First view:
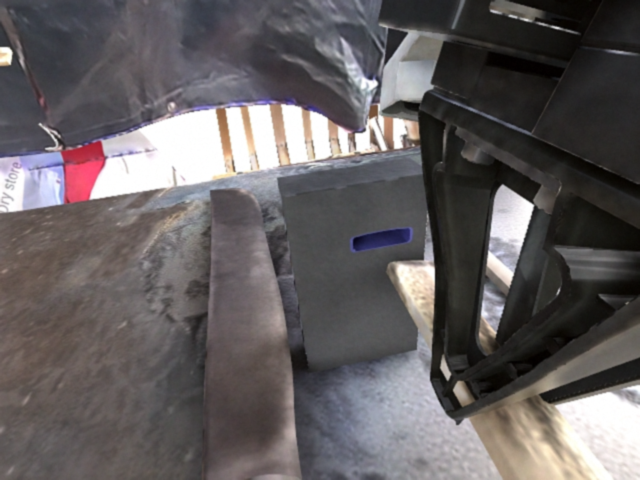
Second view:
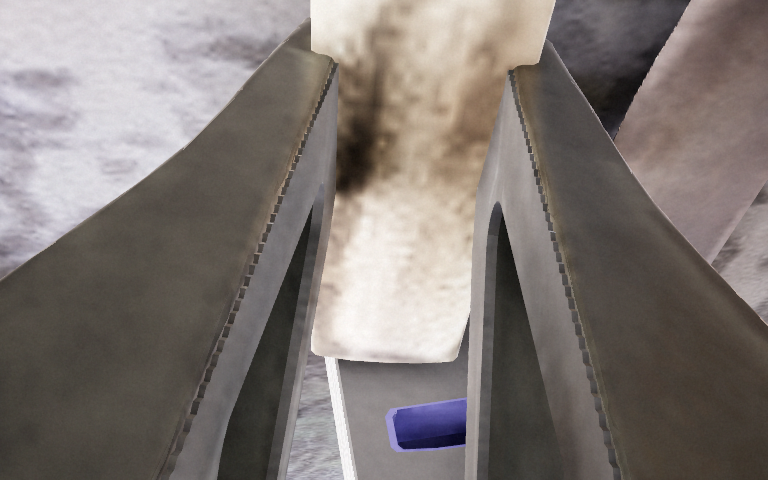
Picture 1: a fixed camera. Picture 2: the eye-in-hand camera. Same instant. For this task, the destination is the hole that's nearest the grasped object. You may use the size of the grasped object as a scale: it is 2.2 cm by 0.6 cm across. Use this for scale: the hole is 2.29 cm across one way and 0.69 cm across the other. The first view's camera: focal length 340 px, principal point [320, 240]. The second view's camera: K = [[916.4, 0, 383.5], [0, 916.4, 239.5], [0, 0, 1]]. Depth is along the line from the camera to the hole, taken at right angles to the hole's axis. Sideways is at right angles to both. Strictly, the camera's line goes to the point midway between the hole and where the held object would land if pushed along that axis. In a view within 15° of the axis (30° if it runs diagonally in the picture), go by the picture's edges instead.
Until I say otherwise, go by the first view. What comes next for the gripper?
Swing the grasped object's back end 2.4° toward the viewer, pivoting on its leading end. Twist it 11.6° anticlockwise, as seen from its back end. Move the grasped object 4 mm to the left and 16 mm toward the viewer. Then guide it straight in.
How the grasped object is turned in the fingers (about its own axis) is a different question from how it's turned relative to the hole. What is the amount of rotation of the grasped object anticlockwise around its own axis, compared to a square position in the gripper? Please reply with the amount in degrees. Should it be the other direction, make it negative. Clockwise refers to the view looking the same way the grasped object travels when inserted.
3.4
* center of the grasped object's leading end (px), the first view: [413, 266]
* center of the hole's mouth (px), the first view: [381, 239]
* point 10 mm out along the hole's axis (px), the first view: [391, 252]
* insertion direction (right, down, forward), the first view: [-0.18, -0.49, 0.85]
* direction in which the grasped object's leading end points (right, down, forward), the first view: [-0.18, -0.53, 0.83]
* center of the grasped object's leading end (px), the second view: [384, 344]
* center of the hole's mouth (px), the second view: [469, 421]
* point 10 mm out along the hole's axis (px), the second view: [480, 395]
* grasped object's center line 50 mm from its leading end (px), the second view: [414, 120]
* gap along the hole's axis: 5 mm
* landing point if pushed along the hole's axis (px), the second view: [382, 358]
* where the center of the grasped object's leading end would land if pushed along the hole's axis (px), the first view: [408, 260]
